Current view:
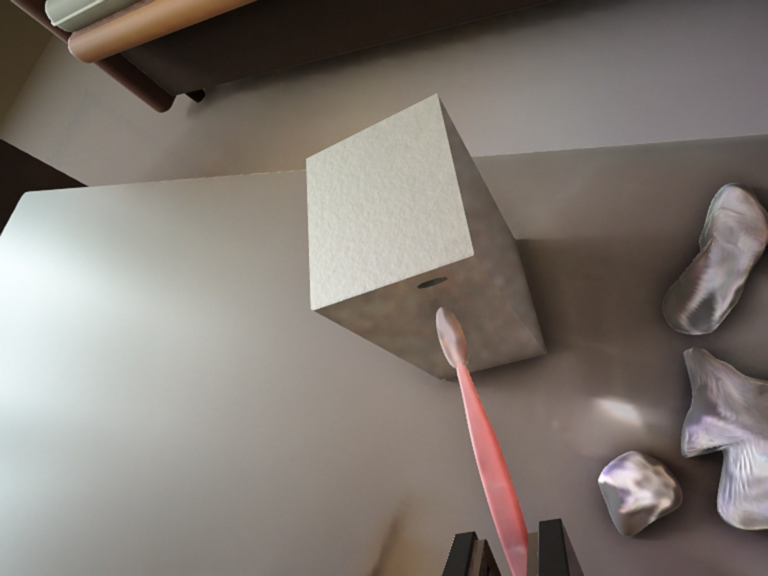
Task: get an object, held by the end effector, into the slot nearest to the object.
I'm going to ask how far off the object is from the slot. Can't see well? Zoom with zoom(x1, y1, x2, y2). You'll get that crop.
zoom(350, 270, 510, 430)
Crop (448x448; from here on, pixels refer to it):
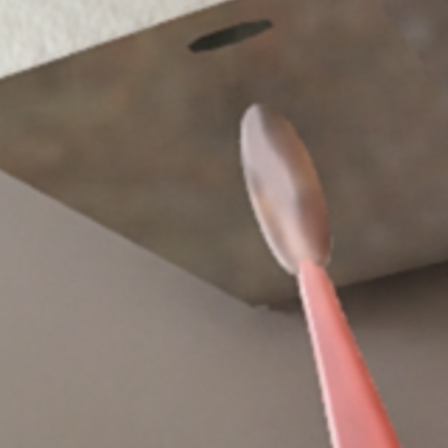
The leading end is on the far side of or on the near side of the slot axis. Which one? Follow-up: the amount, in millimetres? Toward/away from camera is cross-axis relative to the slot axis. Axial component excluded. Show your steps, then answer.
Leading end at [257, 108], slot at [230, 35]
Gap along the axis ≈ 2.0 mm
Pushed straight in, it lands at [253, 89]
Its miss has a component of 56.4 px to the far side
Scale that way ≈ 4.84 px/mm
Offset = 56.4 / 4.84 = 11.7 mm
So: 11.7 mm to the far side
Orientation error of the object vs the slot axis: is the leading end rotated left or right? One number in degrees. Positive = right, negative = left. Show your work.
Leading end at [257, 108]
20 mm back along its center line: [322, 310]
If it were straight, that would be at [294, 317]
The difference has a component of 29.1 px right
At about 11.72 px/mm, that's 29.1 / 11.72 = 2.5 mm
Its tail end leans asin(2.5 / 20) = 7° that way, so its leading end points left
So: -7
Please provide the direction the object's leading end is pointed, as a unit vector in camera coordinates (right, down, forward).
[-0.22, -0.85, 0.49]
